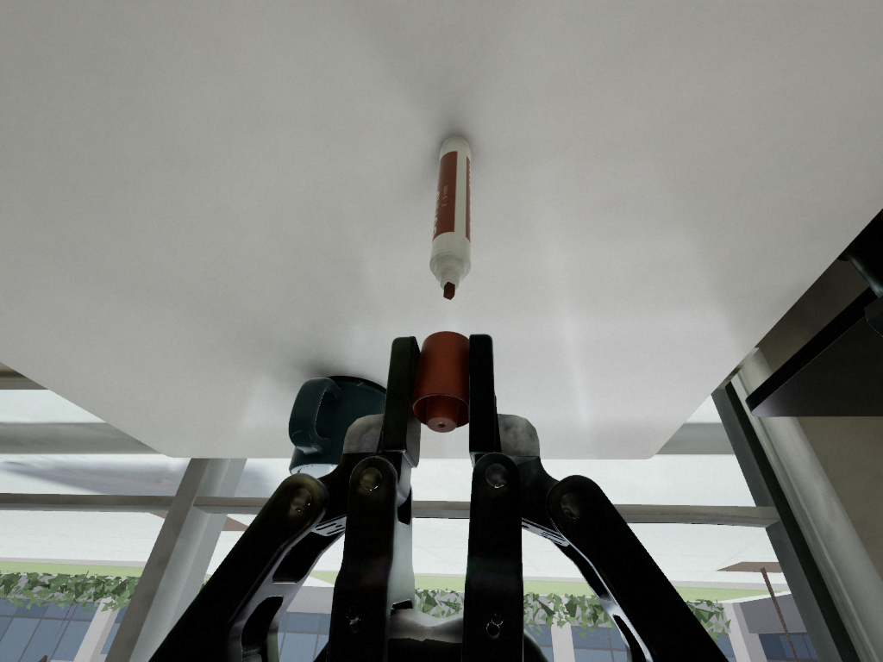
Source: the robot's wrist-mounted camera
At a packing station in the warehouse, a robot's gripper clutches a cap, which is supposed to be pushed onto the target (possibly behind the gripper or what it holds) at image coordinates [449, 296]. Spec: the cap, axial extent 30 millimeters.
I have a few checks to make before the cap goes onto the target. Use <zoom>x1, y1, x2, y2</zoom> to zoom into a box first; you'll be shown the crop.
<zoom>330, 240, 540, 450</zoom>
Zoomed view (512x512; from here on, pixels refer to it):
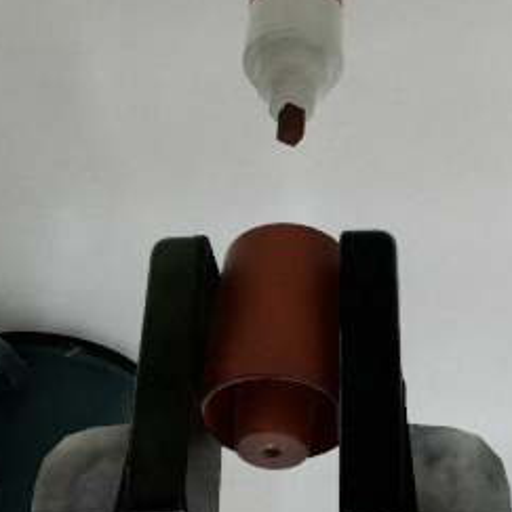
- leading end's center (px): (287, 265)
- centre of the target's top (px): (290, 138)
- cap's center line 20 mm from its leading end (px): (277, 381)
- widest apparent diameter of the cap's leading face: 128 px
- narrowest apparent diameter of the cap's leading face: 85 px
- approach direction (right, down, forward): [0.04, -0.79, 0.61]
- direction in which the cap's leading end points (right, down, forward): [0.08, -0.71, 0.70]
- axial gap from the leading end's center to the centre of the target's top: 29.1 mm
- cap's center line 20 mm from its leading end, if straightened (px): (282, 392)
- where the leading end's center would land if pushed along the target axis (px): (293, 116)
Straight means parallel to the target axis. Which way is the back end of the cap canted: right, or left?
It's canted left.
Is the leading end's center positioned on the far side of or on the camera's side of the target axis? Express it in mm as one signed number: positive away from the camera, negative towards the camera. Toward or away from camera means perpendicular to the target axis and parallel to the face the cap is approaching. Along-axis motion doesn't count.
-5.3
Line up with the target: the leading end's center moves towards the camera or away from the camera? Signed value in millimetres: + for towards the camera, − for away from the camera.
-5.3
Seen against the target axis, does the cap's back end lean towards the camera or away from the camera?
towards
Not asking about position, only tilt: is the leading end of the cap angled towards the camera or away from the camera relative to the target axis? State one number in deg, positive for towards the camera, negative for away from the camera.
-6.9
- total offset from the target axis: 5.3 mm
